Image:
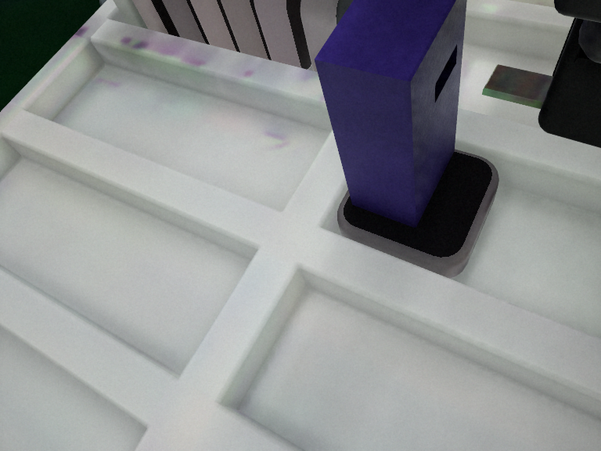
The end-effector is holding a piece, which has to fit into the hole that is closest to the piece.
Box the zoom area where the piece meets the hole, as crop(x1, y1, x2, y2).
crop(401, 0, 601, 200)
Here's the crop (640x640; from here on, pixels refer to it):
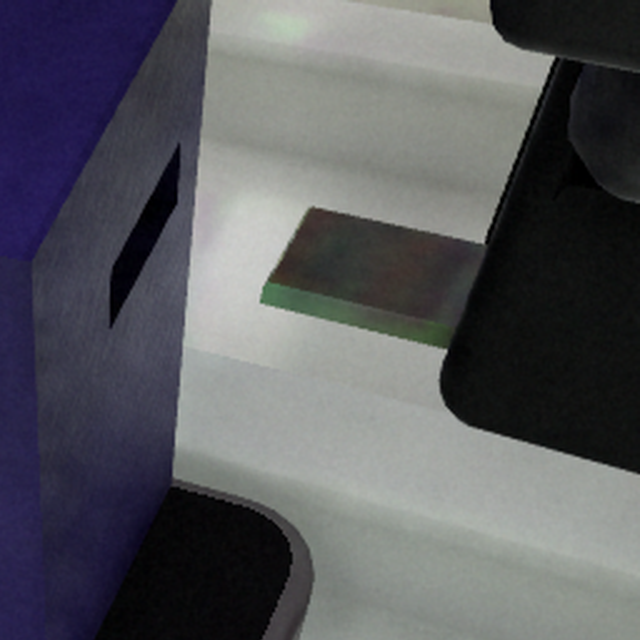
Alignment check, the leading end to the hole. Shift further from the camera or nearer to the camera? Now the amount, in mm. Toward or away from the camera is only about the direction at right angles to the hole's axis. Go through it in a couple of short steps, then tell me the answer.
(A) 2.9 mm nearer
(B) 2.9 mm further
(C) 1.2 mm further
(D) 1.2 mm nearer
Leading end at [284, 253], hole at [145, 235]
Gap along the axis ≈ 11.7 mm
Pushed straight in, it lands at [140, 221]
Its miss has a component of 8.6 px nearer to the camera
Scale that way ≈ 2.93 px/mm
Offset = 8.6 / 2.93 = 2.9 mm
Answer: B
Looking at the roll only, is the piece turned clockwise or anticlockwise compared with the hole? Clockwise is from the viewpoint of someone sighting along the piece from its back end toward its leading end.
clockwise
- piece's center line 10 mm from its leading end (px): [415, 283]
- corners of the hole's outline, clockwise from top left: [181, 137], [177, 203], [108, 332], [110, 271]
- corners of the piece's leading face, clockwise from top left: [308, 203], [304, 224], [259, 303], [263, 282]
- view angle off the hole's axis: 76 degrees
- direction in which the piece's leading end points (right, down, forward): [-0.84, -0.36, 0.41]
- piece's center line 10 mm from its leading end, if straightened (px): [416, 281]
